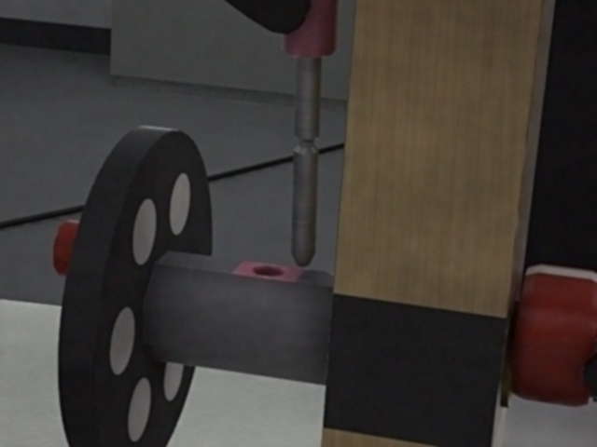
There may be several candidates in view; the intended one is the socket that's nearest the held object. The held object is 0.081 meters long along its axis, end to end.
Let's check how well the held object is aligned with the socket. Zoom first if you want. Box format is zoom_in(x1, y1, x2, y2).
zoom_in(220, 150, 380, 310)
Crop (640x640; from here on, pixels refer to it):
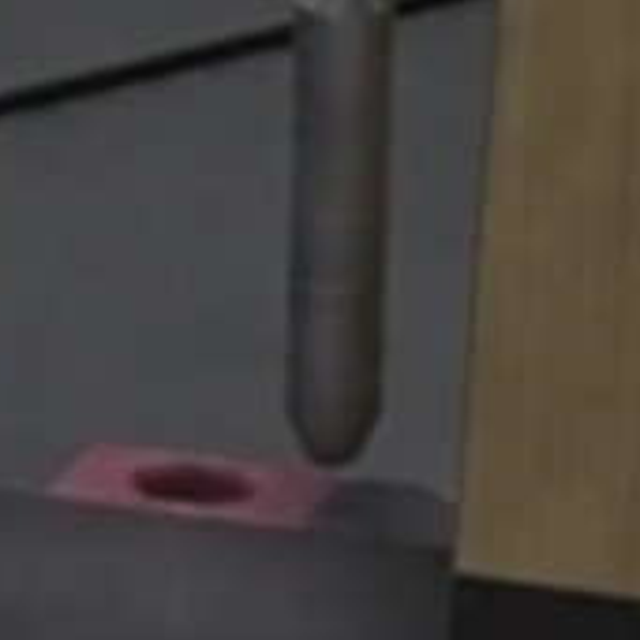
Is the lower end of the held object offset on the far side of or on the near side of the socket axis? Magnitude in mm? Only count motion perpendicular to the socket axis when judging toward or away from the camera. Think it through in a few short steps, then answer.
Leading end at (331,459), socket at (194,484)
Gap along the axis ≈ 2.4 mm
Pushed straight in, it lands at (329,495)
Its miss has a component of 2.2 px to the near side
Scale that way ≈ 5.2 px/mm
Offset = 2.2 / 5.2 = 0.4 mm
So: Near side, 0.4 mm
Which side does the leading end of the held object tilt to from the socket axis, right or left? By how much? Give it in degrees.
Right, 2°
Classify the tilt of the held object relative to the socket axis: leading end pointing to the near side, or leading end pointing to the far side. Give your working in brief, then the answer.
If it were straight, the held object would be seen about 71° from end-on
It's seen about 64° from end-on
Its top leans 71 - 64 = 7° to the near side, so its leading end points to the far side
So: Far side
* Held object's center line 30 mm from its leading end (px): (345,7)
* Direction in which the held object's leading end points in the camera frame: [-0.03, 0.91, 0.41]
